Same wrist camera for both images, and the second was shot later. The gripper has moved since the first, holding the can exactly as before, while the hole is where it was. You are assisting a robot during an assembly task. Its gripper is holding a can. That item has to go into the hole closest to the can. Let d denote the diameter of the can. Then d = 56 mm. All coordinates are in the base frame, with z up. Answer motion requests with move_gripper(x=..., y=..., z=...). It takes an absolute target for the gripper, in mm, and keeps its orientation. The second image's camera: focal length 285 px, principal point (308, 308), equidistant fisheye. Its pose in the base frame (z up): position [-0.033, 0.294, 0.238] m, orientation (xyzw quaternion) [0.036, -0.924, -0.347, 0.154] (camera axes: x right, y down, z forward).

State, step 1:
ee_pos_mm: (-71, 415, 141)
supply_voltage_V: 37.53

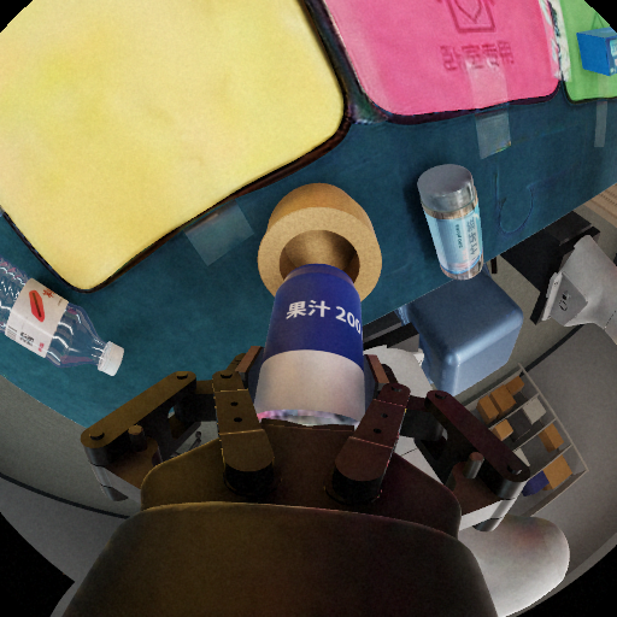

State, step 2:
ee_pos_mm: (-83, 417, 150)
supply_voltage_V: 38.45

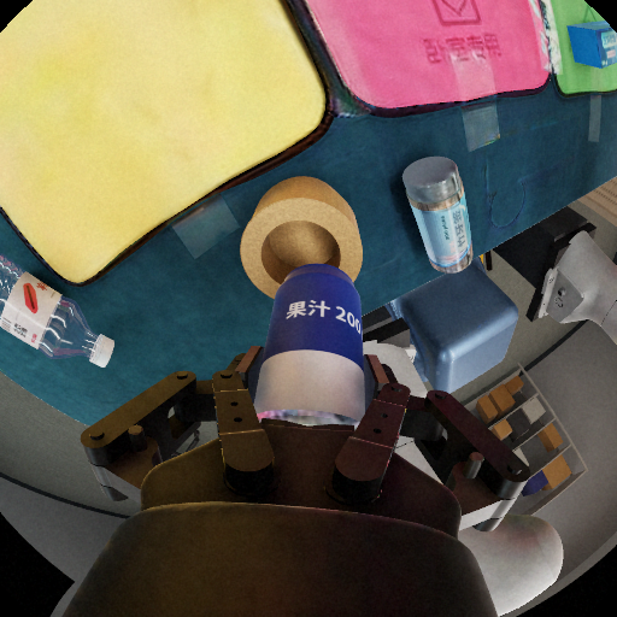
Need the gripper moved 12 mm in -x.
move_gripper(x=-95, y=417, z=150)

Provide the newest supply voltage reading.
38.45 V
